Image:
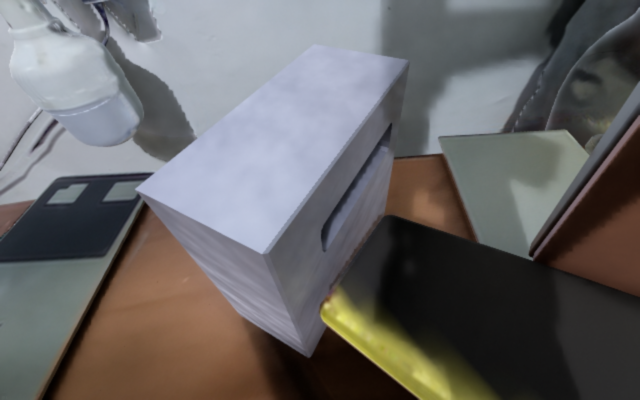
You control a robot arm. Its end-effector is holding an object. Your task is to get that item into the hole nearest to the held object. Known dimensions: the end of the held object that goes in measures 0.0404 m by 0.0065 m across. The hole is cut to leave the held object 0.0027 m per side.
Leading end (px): [353, 260]
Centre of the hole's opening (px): [361, 181]
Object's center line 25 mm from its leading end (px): [439, 305]
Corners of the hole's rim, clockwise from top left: [393, 119], [388, 149], [323, 256], [320, 230]
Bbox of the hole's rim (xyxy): [320, 119, 393, 256]
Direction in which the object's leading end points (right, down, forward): [-0.80, -0.34, 0.50]
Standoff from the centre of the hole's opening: 5.2 mm
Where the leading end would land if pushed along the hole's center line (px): [337, 253]
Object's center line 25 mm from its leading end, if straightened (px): [441, 300]
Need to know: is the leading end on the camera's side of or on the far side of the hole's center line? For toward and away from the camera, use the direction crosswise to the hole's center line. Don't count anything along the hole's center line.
Far side
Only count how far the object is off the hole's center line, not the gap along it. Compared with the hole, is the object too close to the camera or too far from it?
Too far
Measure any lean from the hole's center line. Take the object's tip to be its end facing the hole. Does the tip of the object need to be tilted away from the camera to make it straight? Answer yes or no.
no
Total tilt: 9°
